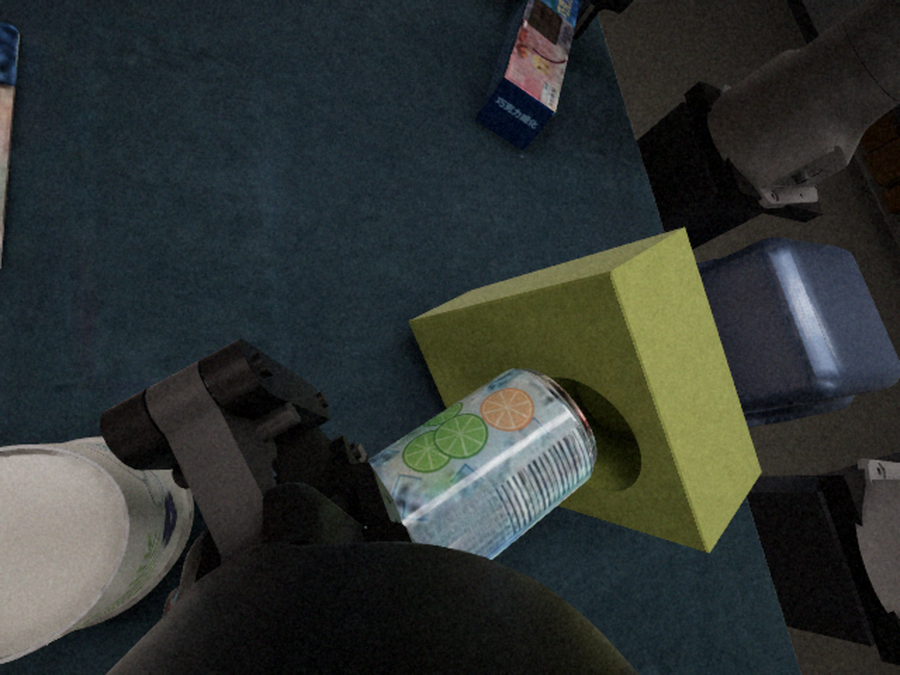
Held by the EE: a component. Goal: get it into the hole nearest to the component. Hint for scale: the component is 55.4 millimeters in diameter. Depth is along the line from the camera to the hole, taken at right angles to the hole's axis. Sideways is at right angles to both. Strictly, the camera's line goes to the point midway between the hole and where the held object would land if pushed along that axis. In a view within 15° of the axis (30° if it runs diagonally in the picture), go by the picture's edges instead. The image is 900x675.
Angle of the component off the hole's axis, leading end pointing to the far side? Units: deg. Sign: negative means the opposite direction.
-11
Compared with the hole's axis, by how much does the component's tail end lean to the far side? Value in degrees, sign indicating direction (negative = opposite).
11
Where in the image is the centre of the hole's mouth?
(579,435)
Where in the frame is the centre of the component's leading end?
(552,418)
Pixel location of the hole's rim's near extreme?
(615,407)
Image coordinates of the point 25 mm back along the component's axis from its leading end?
(508,450)
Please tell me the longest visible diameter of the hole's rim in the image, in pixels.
139 px
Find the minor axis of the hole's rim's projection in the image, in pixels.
81 px
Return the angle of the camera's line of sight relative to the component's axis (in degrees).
64°
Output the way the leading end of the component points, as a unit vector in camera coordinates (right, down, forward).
[0.81, -0.47, 0.35]
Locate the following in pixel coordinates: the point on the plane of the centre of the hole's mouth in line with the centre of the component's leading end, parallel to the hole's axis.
(563,408)
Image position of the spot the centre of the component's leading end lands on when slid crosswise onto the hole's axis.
(568,444)
